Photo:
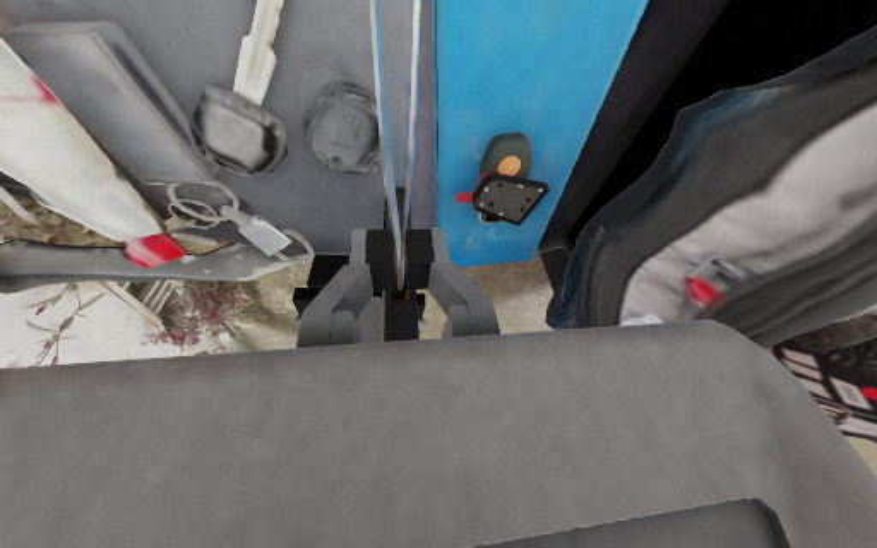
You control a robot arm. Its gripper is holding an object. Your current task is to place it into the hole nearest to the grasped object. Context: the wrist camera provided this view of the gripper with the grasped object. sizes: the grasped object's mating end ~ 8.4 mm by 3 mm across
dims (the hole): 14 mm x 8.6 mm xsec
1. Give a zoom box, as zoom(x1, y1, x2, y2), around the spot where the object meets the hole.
zoom(310, 170, 490, 350)
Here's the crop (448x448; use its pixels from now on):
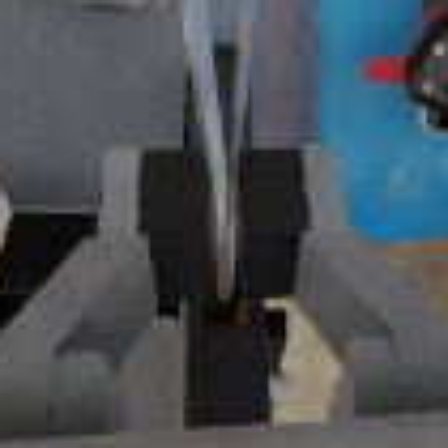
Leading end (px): (227, 289)
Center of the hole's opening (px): (225, 293)
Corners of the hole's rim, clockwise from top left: (203, 264), (246, 265), (249, 324), (203, 323)
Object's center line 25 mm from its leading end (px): (225, 212)
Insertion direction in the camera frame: [-0.20, 0.59, 0.78]
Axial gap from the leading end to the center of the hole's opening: 1.7 mm
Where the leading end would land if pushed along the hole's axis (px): (226, 294)
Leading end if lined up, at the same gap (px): (226, 288)
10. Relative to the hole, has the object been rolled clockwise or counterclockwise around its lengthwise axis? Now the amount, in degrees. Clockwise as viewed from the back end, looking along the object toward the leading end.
Can't tell exactly from this view: probably between 27 degrees clockwise and 1 degree counterclockwise. A closer look or another angle would help.
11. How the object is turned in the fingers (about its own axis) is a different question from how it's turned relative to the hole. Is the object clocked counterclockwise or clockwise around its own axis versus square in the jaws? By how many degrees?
Can't tell exactly from this view: probably between 22 degrees clockwise and 7 degrees counterclockwise. I'd look again from closer, or from another side.
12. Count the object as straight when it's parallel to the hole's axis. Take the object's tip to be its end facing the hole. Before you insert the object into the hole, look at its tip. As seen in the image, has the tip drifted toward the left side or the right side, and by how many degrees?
The right side, 5 degrees
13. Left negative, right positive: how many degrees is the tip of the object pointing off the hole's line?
5°
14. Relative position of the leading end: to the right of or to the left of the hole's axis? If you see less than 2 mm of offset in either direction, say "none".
none
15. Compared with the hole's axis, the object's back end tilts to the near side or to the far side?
Near side
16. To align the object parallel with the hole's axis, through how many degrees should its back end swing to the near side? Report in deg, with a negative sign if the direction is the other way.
-5
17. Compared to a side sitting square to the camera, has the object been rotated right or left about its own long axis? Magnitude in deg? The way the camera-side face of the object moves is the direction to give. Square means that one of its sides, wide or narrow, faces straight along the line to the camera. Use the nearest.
Unclear from this view: probably between 32 degrees left and 4 degrees left. A closer look or another angle would help.
